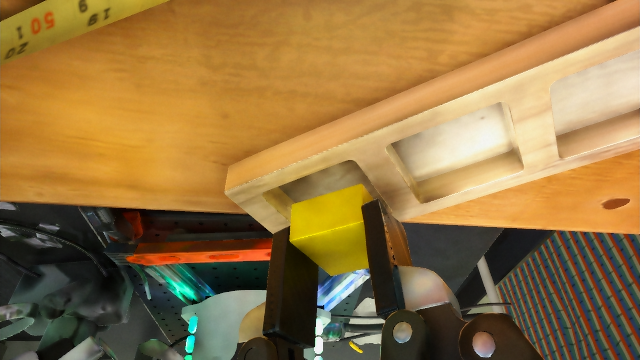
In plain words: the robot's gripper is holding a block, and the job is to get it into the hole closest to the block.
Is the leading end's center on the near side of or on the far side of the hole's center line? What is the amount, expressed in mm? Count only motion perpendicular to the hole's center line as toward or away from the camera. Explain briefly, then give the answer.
Leading end at [344, 215], hole at [328, 203]
Gap along the axis ≈ 6.1 mm
Pushed straight in, it lands at [343, 202]
Its miss has a component of 0.6 px to the near side
Scale that way ≈ 1.49 px/mm
Offset = 0.6 / 1.49 = 0.4 mm
Answer: near side, 0.4 mm
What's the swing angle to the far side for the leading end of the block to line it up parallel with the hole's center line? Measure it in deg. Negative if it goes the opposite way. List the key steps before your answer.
Leading end at [344, 215]
10 mm back along its center line: [345, 238]
If it were straight, that would be at [346, 238]
The difference has a component of 0.3 px to the far side
At about 1.41 px/mm, that's 0.3 / 1.41 = 0.2 mm
Its tail end leans asin(0.2 / 10) = 1° that way, so its leading end points to the near side
Answer: 1
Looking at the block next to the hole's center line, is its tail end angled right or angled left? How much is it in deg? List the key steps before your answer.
Leading end at [344, 215]
10 mm back along its center line: [345, 238]
If it were straight, that would be at [346, 238]
The difference has a component of 0.7 px left
At about 2.74 px/mm, that's 0.7 / 2.74 = 0.3 mm
Its tail end leans asin(0.3 / 10) = 2° that way, so its leading end points right
Answer: left, 2 degrees
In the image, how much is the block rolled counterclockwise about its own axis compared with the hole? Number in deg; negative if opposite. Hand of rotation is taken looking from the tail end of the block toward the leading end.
-1
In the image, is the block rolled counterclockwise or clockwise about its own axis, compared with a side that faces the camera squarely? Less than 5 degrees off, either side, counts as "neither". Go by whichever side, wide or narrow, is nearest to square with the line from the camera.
counterclockwise
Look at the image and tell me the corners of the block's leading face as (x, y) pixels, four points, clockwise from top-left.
[291, 203], [361, 182], [394, 225], [331, 242]
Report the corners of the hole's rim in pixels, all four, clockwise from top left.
[258, 193], [353, 158], [393, 213], [310, 238]
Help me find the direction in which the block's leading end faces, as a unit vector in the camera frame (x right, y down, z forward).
[0.00, -0.79, 0.61]
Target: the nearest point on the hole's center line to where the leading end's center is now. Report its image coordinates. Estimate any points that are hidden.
[329, 216]
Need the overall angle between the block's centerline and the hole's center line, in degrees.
2 degrees
